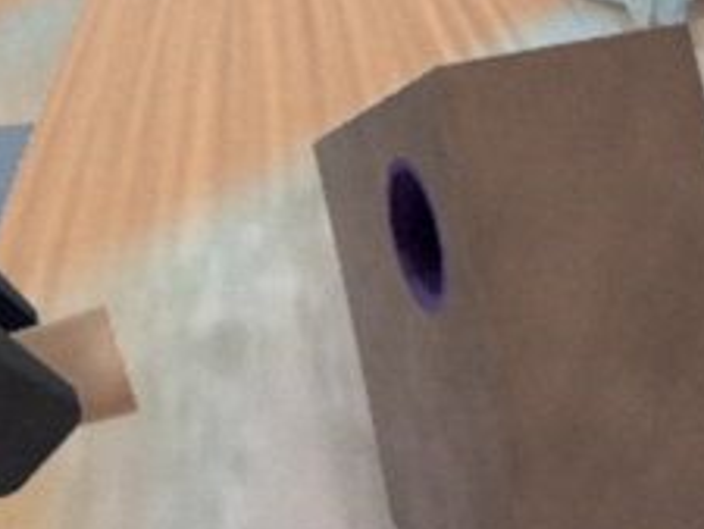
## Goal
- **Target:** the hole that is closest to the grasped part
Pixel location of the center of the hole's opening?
(414,236)

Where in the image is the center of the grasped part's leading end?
(122,357)

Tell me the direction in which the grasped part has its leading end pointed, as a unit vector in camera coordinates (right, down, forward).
[0.94, -0.29, 0.17]

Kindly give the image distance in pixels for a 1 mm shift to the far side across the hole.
3.0

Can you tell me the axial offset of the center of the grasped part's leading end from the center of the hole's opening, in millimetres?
31.8

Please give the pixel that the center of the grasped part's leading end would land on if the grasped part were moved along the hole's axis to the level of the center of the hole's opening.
(422,285)

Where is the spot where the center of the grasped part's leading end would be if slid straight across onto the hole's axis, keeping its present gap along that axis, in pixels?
(110,307)

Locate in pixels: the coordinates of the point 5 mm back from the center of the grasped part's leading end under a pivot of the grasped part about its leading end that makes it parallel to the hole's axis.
(74,367)

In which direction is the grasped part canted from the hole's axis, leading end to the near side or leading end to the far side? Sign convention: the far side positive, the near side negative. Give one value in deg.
4

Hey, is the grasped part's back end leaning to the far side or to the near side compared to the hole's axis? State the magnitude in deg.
4 degrees to the near side

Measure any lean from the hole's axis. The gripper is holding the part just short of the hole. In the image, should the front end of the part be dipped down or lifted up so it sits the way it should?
down

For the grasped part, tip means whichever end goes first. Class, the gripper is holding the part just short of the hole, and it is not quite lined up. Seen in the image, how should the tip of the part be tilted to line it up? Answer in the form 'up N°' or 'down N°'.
down 5°
